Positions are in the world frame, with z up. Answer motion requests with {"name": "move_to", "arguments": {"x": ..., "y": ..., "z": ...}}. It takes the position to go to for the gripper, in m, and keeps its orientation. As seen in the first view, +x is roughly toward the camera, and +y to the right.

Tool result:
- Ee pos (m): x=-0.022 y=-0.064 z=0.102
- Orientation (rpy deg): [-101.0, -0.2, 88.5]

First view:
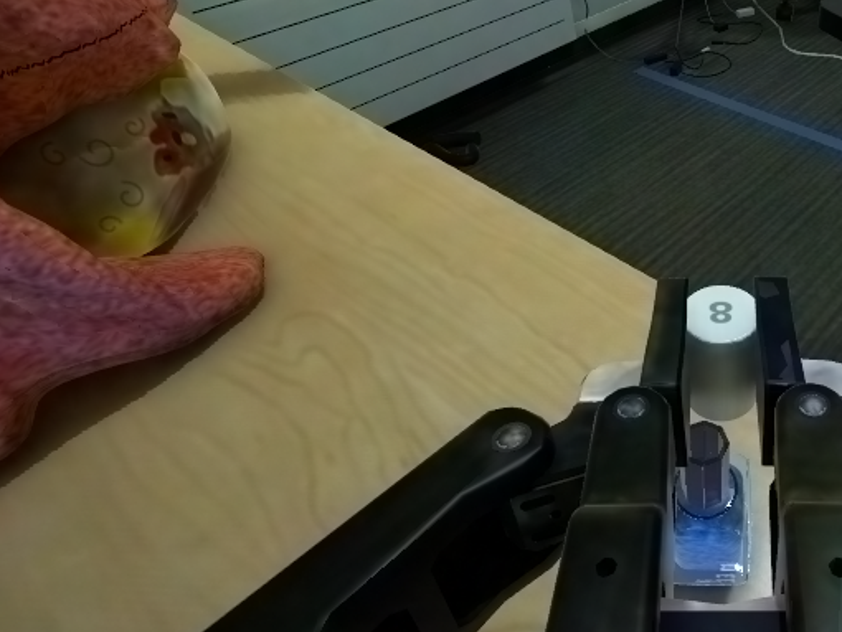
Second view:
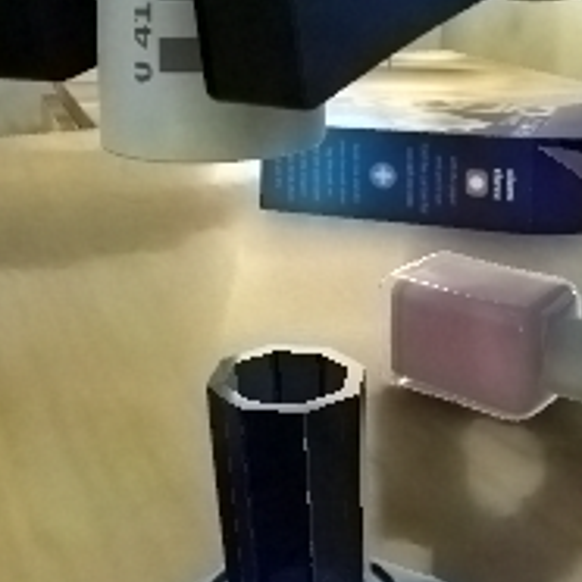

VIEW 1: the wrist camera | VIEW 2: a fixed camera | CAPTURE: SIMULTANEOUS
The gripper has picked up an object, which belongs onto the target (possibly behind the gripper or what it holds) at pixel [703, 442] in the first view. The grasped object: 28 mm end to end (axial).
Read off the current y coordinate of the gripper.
-0.064 m
